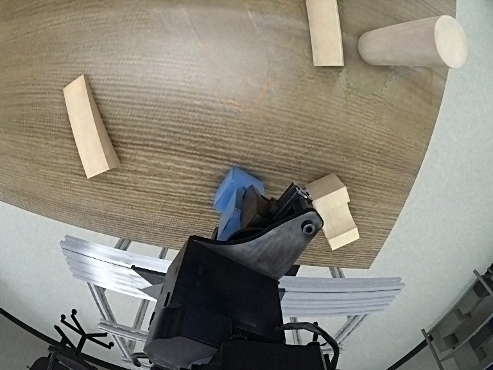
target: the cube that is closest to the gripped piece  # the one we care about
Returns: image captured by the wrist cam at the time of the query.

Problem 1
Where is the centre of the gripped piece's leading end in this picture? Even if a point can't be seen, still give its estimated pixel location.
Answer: (245, 211)
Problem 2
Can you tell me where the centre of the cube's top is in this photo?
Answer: (238, 203)
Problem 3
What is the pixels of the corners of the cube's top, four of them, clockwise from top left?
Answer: (231, 179), (266, 198), (245, 225), (212, 208)
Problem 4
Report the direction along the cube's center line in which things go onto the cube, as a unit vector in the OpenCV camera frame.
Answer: [-0.01, -0.44, 0.90]
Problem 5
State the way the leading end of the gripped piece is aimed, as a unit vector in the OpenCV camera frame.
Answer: [0.00, -0.42, 0.91]
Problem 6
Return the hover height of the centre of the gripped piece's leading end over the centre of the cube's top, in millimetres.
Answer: 10.7 mm
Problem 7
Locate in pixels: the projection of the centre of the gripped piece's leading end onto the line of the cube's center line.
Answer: (238, 211)
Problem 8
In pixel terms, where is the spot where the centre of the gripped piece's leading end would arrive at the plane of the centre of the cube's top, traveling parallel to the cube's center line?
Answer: (245, 204)
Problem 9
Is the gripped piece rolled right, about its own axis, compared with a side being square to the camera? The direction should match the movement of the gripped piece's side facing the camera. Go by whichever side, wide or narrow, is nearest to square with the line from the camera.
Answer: Yes
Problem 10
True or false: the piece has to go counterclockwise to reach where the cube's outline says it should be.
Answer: False.
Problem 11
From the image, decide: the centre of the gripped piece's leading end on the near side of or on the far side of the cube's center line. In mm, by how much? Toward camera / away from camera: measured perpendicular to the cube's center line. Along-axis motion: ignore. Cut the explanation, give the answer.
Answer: Far side, 0.2 mm
